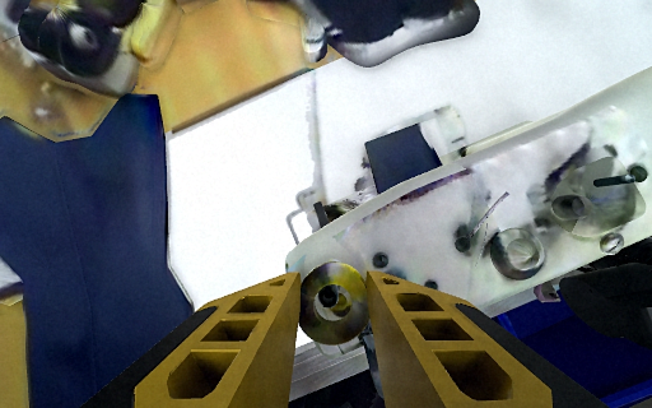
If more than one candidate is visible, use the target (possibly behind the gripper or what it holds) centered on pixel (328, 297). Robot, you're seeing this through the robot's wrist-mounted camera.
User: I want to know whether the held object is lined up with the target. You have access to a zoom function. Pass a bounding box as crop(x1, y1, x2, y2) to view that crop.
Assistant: crop(270, 230, 410, 370)
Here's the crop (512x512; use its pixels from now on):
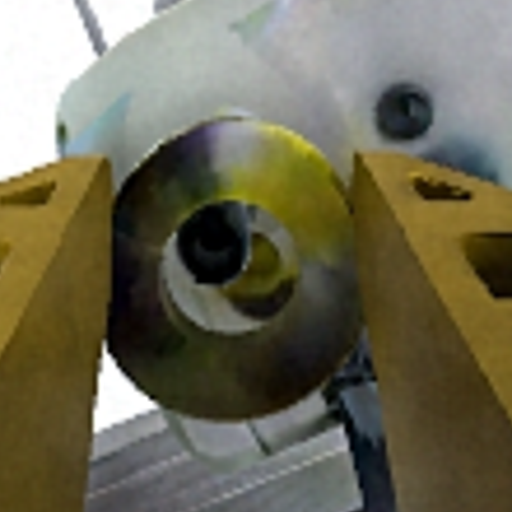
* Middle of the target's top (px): [213, 249]
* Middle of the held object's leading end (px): [228, 258]
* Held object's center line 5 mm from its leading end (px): [228, 273]
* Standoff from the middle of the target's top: 9.3 mm
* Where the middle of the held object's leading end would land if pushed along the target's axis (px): [228, 231]
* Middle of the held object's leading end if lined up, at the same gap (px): [210, 277]

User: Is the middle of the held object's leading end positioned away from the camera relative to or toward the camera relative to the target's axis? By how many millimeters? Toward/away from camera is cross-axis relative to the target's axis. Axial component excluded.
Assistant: 2.7 mm toward

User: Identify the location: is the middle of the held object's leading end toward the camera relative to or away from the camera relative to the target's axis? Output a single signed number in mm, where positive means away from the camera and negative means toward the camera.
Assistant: -2.7

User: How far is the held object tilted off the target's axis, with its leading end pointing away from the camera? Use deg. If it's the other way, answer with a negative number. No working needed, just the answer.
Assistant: 2
